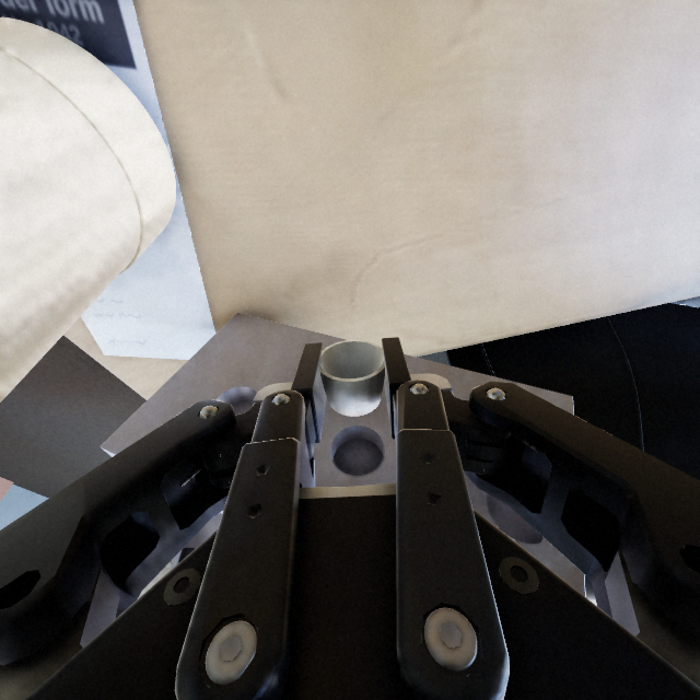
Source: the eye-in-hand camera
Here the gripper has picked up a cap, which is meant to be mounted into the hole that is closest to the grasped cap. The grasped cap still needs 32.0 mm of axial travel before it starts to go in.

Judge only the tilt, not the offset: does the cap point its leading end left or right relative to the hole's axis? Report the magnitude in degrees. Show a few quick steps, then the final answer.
Leading end at [354, 398]
20 mm back along its center line: [351, 359]
If it were straight, that would be at [352, 365]
The difference has a component of 0.0 px right
At about 2.69 px/mm, that's 0.0 / 2.69 = 0.0 mm
Its rear end leans asin(0.0 / 20) = 0° that way
So: 0°
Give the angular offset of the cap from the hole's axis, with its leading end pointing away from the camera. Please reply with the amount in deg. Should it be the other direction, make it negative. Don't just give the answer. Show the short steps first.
If it were straight, the cap would be seen about 37° from end-on
It's seen about 47° from end-on
Its rear end leans 47 - 37 = 10° farther from the camera, so its leading end points closer to the camera
So: -10
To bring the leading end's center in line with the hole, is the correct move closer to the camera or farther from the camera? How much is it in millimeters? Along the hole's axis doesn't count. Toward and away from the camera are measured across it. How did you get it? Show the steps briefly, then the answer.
Leading end at [354, 398], hole at [357, 449]
Gap along the axis ≈ 32.0 mm
Pushed straight in, it lands at [357, 438]
Its miss has a component of 10.8 px farther from the camera
Scale that way ≈ 1.92 px/mm
Offset = 10.8 / 1.92 = 5.6 mm
So: 5.6 mm closer
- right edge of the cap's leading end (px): [381, 396]
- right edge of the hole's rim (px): [384, 447]
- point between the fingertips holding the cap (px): [353, 362]
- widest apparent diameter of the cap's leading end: 53 px
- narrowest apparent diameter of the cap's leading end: 36 px
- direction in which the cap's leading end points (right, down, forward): [0.06, 0.82, 0.56]
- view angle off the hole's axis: 28°
